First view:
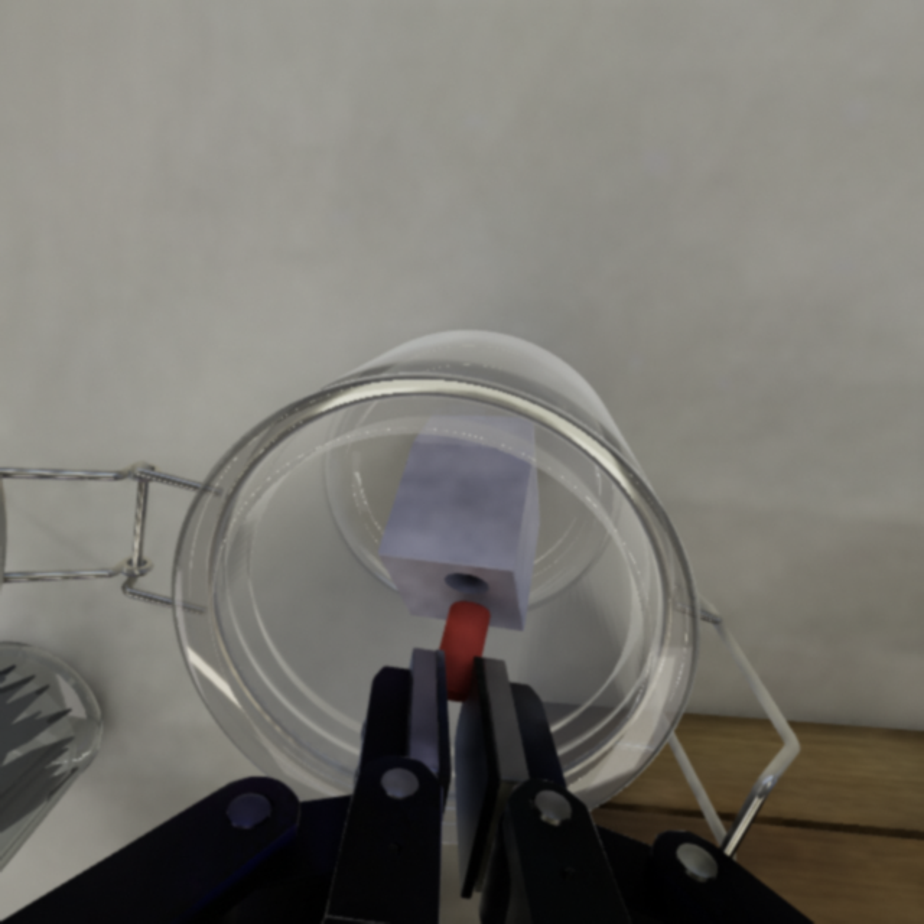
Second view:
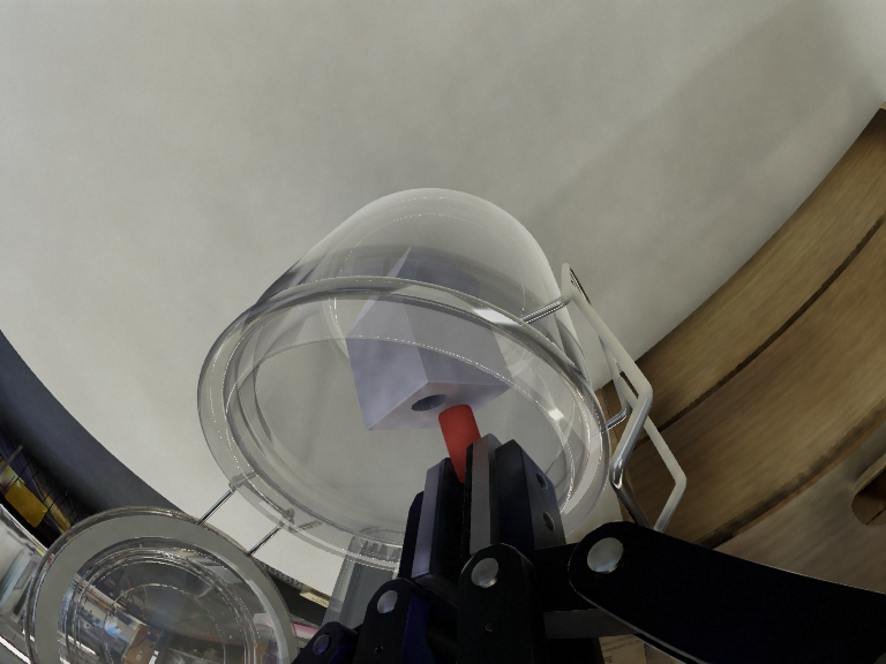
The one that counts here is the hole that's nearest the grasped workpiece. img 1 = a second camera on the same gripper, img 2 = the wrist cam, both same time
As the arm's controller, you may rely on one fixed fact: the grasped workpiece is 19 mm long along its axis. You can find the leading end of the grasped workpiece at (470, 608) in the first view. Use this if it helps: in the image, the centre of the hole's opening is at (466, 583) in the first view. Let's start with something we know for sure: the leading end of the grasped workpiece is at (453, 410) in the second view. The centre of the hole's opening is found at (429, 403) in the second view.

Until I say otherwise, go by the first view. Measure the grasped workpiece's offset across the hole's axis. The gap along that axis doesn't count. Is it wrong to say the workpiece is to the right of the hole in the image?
No

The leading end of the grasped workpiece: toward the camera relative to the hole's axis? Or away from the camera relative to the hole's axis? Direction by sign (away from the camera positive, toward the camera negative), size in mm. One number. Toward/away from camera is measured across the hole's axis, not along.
7

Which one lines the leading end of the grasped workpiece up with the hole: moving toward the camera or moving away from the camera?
toward
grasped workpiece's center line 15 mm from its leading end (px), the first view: (456, 675)
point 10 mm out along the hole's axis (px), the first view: (457, 627)
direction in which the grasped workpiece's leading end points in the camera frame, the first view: [0.21, -0.80, 0.57]
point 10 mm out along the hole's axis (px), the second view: (441, 438)
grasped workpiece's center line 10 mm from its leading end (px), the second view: (465, 445)
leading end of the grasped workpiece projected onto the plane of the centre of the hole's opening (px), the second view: (450, 402)
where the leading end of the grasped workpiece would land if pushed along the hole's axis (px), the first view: (473, 598)
